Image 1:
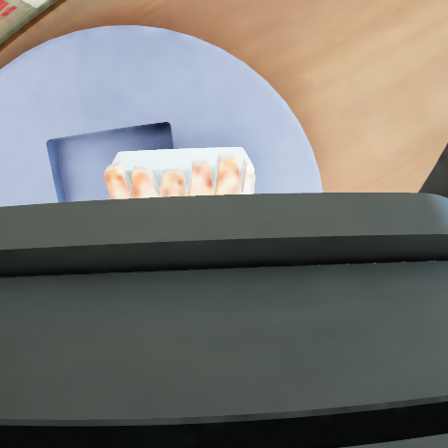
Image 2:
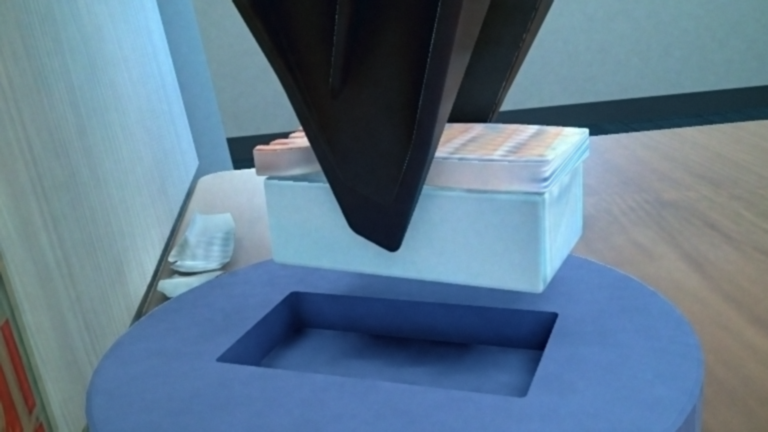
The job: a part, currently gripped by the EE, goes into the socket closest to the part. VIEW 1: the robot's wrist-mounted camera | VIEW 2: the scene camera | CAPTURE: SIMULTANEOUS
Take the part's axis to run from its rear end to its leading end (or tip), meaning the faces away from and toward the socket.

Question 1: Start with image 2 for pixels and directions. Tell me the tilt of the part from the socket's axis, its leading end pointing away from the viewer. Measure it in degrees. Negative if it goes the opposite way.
0
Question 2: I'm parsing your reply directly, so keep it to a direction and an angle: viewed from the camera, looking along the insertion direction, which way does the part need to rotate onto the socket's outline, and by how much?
counterclockwise 5°
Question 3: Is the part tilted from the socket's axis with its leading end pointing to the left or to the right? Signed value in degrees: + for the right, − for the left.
0
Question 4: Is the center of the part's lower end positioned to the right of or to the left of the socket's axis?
right
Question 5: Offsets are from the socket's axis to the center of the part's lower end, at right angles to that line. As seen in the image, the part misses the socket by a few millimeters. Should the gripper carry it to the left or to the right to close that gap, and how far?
To the left, 10.3 mm
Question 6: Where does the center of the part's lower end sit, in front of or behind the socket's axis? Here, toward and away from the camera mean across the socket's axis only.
behind
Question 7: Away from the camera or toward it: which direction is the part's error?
Away from the camera.
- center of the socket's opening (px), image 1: [124, 233]
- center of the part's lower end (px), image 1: [184, 254]
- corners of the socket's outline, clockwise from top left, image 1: [45, 140], [170, 121], [195, 316], [88, 328]
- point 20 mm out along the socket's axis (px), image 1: [118, 258]
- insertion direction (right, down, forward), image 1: [-0.04, -0.46, 0.89]
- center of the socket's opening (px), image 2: [390, 336]
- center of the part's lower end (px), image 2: [428, 250]
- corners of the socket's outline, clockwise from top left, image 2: [213, 361], [292, 290], [559, 312], [525, 398]
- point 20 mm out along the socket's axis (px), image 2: [384, 255]
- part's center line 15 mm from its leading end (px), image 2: [424, 192]
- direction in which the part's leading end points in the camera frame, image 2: [0.07, 0.95, 0.32]
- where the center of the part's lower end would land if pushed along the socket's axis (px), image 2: [431, 303]
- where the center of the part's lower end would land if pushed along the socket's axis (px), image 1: [183, 237]
